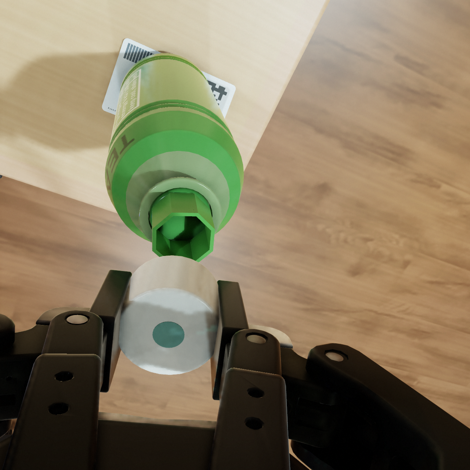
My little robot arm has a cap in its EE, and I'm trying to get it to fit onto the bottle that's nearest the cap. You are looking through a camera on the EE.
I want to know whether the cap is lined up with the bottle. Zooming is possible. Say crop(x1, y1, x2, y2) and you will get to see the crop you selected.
crop(80, 170, 270, 360)
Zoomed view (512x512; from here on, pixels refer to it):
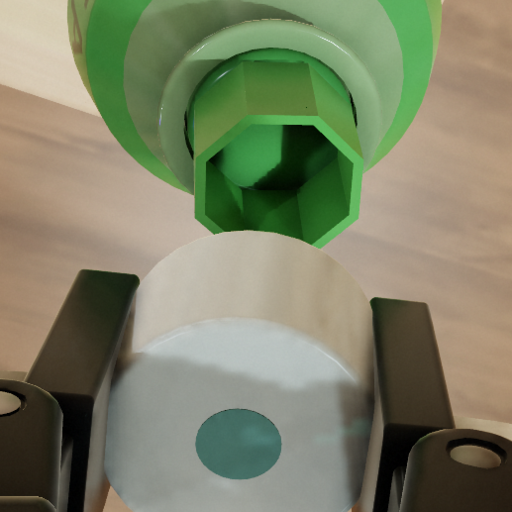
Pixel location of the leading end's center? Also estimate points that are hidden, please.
(252, 339)
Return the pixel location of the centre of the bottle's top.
(279, 189)
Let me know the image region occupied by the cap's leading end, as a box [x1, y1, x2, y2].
[124, 227, 378, 443]
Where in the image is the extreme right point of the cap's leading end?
(378, 332)
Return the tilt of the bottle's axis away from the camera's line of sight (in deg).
30.7°
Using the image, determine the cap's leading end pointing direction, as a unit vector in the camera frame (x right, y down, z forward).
[-0.05, -0.42, 0.91]
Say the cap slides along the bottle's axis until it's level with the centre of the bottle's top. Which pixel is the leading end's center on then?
(241, 205)
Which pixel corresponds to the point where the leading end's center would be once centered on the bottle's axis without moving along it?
(295, 321)
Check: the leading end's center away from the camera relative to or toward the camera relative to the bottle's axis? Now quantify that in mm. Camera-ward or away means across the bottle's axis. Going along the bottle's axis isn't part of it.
away, 2.0 mm
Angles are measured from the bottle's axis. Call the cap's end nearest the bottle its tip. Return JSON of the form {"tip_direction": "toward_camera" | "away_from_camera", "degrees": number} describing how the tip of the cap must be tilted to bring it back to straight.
{"tip_direction": "toward_camera", "degrees": 5.4}
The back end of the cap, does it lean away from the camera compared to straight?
No
